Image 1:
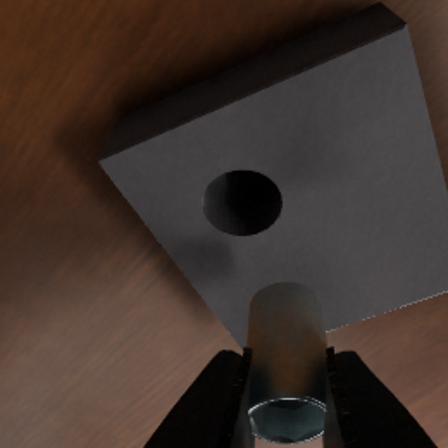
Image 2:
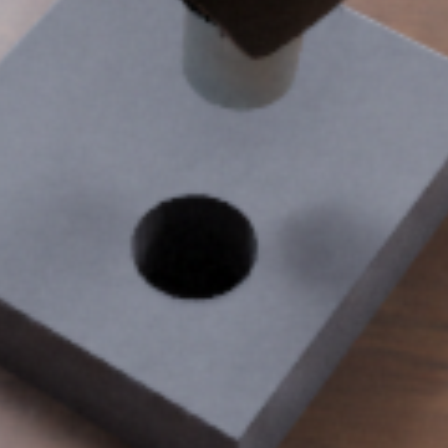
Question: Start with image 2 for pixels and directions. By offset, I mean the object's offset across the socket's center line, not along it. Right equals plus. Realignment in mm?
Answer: -4.2 mm

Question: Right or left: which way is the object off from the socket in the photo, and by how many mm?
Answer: Right, 4.2 mm

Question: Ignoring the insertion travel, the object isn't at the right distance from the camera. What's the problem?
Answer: It's too far from the camera.

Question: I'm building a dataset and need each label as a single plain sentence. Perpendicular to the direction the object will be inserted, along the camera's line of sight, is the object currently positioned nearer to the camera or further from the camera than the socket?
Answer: It is positioned further from the camera.
